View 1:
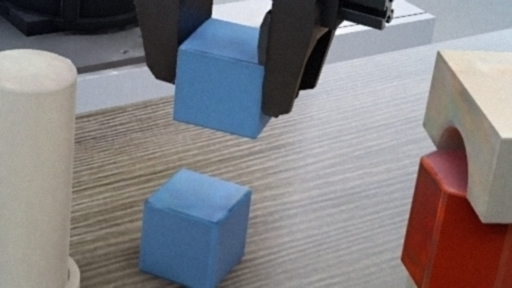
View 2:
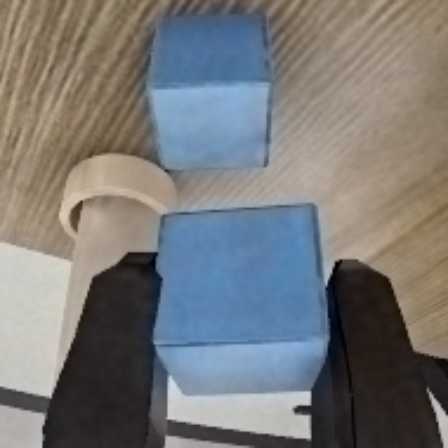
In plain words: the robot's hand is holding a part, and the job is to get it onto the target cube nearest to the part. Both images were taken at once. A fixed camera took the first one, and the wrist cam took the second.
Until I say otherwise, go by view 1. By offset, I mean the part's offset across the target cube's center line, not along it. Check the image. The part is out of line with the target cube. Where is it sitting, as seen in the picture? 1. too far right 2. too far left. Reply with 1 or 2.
1

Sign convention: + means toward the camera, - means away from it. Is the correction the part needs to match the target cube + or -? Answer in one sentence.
The correction is -.

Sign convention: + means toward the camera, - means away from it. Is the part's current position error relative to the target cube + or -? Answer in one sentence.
The error is +.

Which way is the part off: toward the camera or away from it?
Toward the camera, 2.5 mm.

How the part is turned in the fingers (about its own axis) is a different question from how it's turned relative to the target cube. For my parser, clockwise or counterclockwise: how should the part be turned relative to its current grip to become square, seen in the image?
clockwise

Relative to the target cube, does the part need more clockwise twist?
Yes.

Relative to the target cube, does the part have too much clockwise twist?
No.
